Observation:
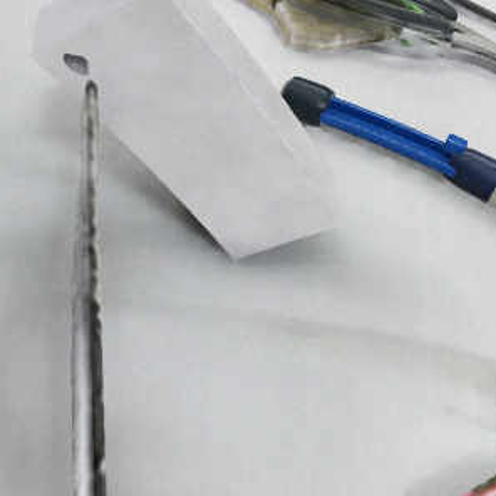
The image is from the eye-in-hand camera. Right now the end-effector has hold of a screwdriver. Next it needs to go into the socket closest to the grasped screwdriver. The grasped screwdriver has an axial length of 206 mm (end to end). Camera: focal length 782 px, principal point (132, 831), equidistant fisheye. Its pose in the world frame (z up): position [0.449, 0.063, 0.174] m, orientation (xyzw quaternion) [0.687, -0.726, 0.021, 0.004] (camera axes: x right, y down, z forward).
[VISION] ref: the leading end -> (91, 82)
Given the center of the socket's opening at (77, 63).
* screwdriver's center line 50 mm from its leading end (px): (87, 236)
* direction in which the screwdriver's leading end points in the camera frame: [-0.01, -1.00, -0.03]
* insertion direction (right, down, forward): [0.01, -1.00, 0.03]
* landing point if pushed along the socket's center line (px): (93, 63)
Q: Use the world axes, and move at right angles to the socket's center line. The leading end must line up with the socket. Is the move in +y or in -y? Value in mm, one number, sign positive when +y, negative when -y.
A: 3.3
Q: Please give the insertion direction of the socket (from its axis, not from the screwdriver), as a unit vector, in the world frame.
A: [1.00, -0.06, 0.00]
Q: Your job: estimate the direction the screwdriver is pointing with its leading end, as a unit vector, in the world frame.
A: [1.00, -0.04, 0.05]
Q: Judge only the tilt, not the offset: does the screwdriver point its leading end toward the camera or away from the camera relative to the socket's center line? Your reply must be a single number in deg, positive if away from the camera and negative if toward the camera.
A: -3
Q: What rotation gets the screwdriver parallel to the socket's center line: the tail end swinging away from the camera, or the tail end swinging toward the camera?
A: toward
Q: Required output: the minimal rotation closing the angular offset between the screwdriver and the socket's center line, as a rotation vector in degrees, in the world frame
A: [0, 3, -1]
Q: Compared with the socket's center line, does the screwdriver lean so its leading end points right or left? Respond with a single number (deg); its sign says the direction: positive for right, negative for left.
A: -1
